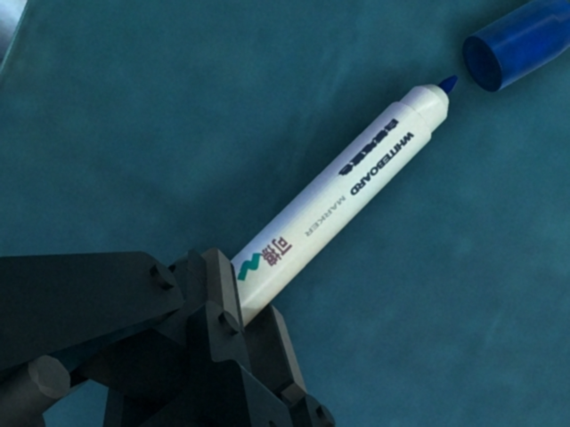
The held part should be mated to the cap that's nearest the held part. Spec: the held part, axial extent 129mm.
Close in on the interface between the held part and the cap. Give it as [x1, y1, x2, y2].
[340, 0, 520, 180]
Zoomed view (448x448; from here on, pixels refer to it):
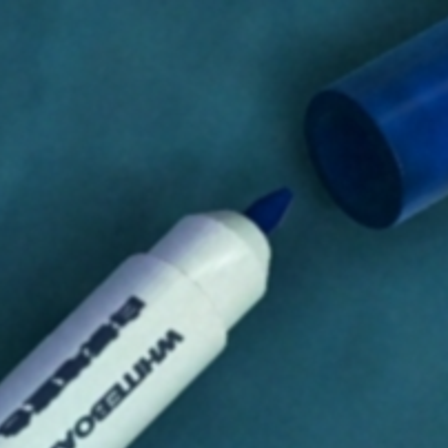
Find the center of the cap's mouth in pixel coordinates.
[350, 162]
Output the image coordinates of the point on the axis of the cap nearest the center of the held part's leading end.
[273, 206]
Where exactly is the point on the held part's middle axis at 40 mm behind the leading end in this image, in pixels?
[60, 417]
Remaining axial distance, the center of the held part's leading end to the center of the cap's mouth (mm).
11.4 mm
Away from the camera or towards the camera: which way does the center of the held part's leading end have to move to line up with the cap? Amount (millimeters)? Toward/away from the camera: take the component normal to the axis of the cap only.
away, 5.0 mm
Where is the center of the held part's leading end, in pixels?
[286, 192]
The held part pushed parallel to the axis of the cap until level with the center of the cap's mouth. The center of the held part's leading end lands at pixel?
[366, 147]
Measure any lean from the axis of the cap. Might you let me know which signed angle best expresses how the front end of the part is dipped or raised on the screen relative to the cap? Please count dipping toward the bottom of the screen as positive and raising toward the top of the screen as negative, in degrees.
-14°
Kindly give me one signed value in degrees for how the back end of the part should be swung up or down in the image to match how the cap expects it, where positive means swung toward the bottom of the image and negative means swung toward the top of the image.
-14°
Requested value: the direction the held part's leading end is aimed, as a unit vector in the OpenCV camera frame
[0.71, -0.69, 0.15]
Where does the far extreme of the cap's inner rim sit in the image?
[326, 175]
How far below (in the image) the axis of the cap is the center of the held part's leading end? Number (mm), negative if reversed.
-0.6
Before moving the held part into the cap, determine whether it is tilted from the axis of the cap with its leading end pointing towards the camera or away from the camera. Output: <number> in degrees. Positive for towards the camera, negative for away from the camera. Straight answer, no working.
-7
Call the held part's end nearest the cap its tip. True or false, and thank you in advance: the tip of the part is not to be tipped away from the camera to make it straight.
True
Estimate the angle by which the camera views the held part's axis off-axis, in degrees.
59°
